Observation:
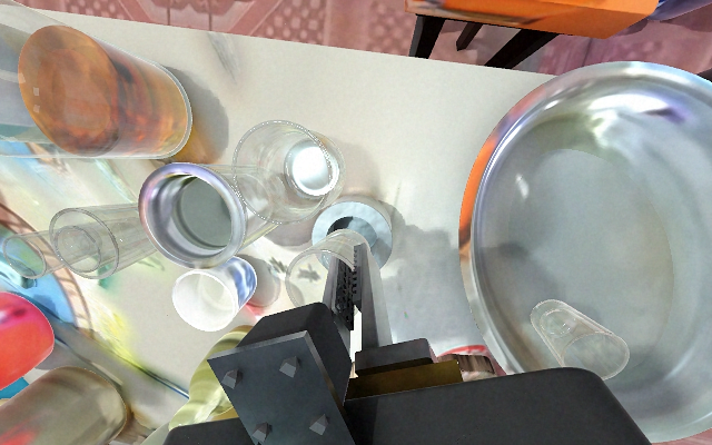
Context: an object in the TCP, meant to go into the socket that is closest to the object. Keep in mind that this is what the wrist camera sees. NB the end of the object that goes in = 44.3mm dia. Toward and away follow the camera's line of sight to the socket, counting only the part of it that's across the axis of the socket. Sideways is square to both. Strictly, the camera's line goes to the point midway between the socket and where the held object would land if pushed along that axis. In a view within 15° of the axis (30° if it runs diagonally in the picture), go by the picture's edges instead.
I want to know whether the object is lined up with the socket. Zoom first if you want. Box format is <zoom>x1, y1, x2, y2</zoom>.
<zoom>290, 180, 410, 300</zoom>
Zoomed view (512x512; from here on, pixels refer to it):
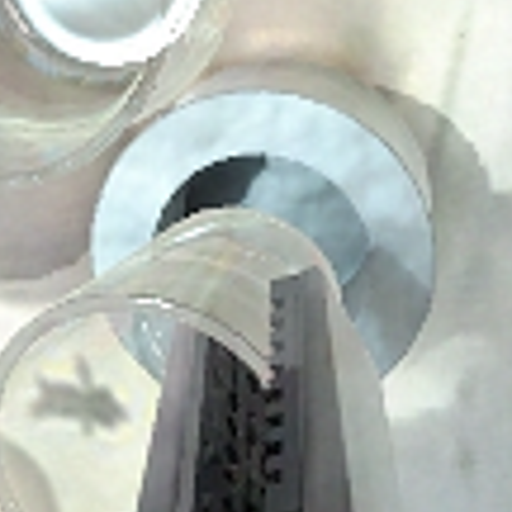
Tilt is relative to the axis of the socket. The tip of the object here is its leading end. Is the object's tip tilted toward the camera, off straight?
Yes.
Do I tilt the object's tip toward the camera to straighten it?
No.
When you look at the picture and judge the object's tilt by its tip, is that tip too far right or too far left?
The tip is too far right.
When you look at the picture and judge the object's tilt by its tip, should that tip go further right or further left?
The tip should go further left.
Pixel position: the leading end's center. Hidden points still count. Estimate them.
(242, 302)
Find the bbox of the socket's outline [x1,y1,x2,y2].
[151, 153, 371, 365]
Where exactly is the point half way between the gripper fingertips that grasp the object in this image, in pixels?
(279, 346)
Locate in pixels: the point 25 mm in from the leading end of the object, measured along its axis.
(204, 361)
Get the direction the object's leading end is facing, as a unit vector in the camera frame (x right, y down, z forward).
[0.21, -0.27, 0.94]
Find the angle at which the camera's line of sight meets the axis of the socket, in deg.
21°
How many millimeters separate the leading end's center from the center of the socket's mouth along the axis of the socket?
Can't tell exactly from this far: probably 3 to 25 mm. A closer look would help.
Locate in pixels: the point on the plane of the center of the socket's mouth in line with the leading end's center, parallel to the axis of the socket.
(254, 271)
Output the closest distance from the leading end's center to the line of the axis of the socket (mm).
2.4 mm
